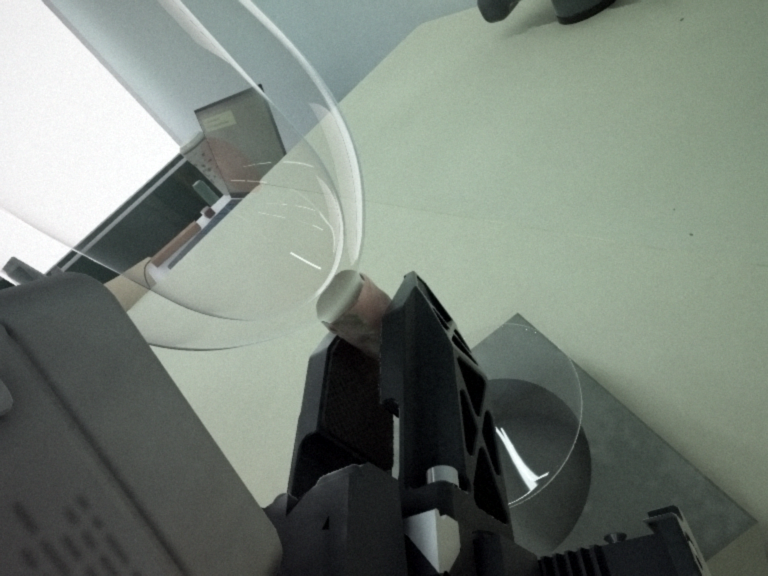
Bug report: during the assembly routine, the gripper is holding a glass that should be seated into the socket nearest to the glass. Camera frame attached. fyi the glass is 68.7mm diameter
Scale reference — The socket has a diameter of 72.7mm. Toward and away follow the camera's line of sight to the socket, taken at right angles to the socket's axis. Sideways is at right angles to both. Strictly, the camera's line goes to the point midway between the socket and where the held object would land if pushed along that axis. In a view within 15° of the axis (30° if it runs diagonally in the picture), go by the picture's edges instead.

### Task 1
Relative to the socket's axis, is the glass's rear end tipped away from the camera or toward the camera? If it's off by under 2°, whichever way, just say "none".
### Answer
none
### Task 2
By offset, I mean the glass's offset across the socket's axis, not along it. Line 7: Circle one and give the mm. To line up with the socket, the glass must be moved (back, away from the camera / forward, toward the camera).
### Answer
Forward, toward the camera, 4.9 mm
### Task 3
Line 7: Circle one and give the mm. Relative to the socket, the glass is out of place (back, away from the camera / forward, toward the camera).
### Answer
Back, away from the camera, 4.9 mm
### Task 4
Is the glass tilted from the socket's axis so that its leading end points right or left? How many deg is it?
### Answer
8° right
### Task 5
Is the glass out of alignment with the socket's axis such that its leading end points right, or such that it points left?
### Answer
Right
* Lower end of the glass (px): x=485, y=409
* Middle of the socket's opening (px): x=487, y=464
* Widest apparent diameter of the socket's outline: 202 px
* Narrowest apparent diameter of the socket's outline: 183 px
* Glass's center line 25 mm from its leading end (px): x=447, y=380
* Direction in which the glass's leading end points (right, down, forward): [0.62, 0.53, 0.58]
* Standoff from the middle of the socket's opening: 17.6 mm
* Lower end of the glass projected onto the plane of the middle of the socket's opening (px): x=504, y=432
